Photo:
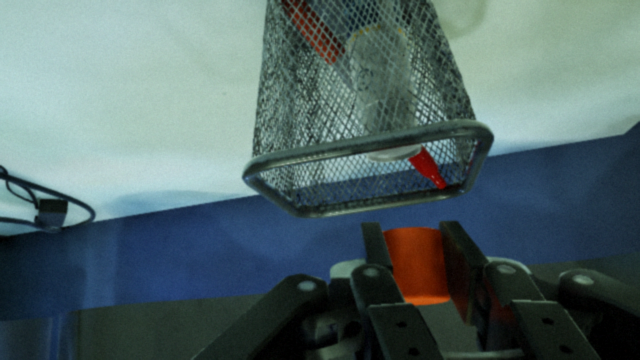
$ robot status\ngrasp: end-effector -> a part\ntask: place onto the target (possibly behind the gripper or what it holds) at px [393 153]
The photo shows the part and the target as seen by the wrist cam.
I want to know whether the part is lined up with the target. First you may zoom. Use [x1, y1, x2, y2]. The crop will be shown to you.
[260, 70, 530, 340]
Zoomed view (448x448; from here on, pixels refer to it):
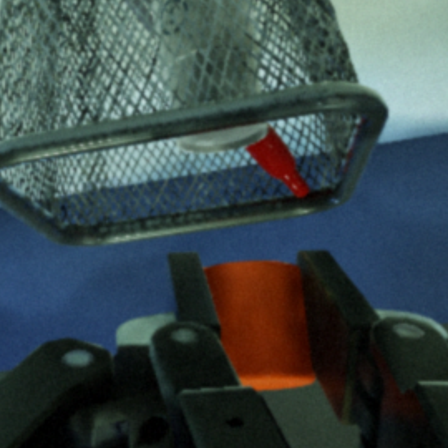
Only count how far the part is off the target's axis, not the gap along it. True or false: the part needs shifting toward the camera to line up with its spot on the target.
False
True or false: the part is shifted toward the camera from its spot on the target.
True
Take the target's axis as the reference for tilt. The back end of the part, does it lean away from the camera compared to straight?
No
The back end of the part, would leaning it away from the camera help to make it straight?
Yes
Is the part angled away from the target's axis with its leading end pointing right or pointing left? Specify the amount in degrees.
Right, 3°
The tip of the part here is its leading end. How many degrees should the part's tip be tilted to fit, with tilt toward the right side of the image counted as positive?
-3°
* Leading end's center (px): x=243, y=275
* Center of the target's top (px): x=221, y=138
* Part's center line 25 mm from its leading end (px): x=254, y=384
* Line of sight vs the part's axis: 76°
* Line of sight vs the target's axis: 71°
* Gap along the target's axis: 36 mm
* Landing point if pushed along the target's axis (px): x=221, y=133
